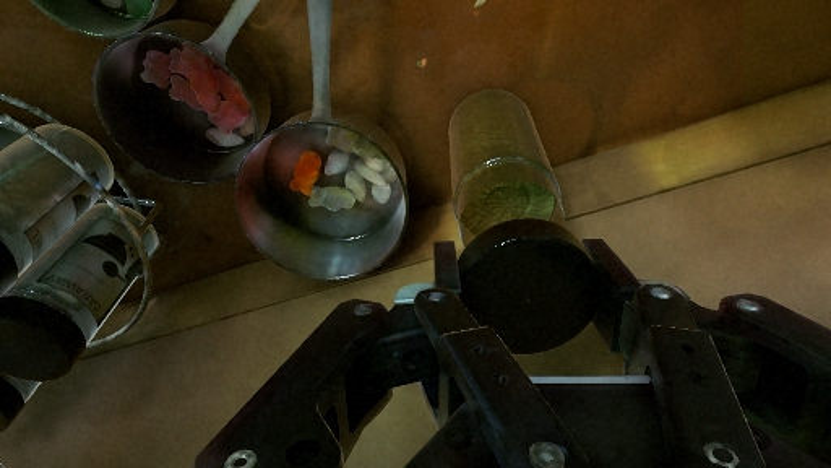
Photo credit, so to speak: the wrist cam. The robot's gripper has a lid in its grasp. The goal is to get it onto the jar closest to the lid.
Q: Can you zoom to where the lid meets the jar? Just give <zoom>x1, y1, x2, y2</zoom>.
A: <zoom>390, 90, 680, 380</zoom>
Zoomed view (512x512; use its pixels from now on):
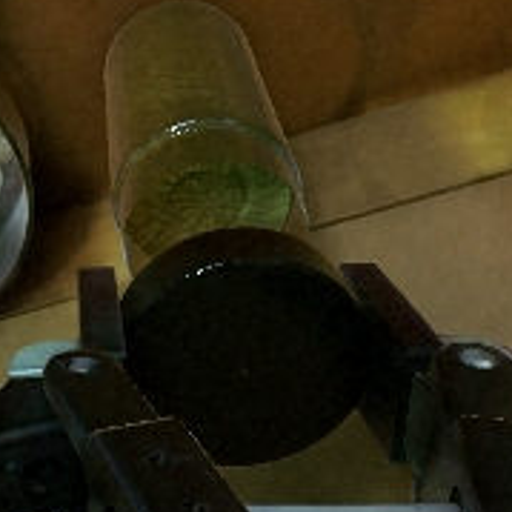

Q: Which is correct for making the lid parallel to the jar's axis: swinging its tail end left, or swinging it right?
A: Left

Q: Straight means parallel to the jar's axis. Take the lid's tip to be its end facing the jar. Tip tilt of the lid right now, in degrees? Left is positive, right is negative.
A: +3°

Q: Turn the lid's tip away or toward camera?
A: toward

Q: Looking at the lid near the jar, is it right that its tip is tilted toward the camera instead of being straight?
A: No
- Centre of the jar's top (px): [206, 207]
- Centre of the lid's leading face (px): [232, 333]
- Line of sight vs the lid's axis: 35 deg
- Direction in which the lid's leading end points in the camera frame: [0.02, -0.47, 0.88]
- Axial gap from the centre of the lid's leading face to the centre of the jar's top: 0.043 m
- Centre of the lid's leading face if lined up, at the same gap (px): [233, 333]
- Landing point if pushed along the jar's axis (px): [205, 207]
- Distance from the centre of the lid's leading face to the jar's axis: 0.000 m
